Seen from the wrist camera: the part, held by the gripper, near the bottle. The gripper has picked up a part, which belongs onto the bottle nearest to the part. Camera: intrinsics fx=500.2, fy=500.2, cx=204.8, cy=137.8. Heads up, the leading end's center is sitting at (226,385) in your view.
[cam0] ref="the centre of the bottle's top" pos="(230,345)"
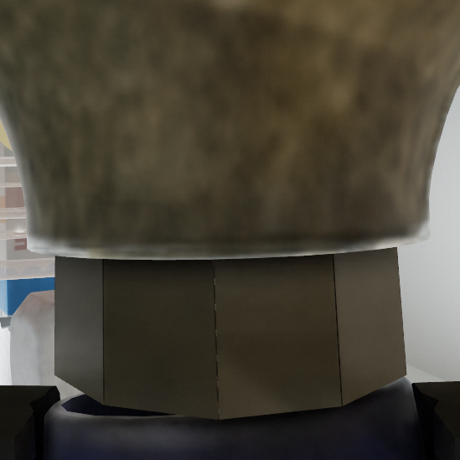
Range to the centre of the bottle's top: 8.2 cm
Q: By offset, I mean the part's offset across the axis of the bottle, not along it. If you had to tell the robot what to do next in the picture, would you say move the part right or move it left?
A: I'd say move it right.
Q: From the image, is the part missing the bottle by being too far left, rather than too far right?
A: Yes
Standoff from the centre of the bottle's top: 8.6 mm
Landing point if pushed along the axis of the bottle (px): (224,331)
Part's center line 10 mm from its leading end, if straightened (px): (228,450)
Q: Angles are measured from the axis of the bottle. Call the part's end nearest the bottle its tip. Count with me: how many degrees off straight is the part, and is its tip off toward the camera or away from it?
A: 13 degrees, away from the camera.
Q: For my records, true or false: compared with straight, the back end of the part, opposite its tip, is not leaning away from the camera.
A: True
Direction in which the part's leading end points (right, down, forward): [-0.08, -0.93, 0.35]
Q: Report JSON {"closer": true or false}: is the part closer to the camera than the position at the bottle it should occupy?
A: {"closer": false}
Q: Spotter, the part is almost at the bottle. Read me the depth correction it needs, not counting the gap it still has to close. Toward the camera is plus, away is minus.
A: +8.0 mm
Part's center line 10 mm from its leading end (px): (232,455)
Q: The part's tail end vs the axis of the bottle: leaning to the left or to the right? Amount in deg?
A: Right, 4°
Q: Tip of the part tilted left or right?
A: Left
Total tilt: 14°
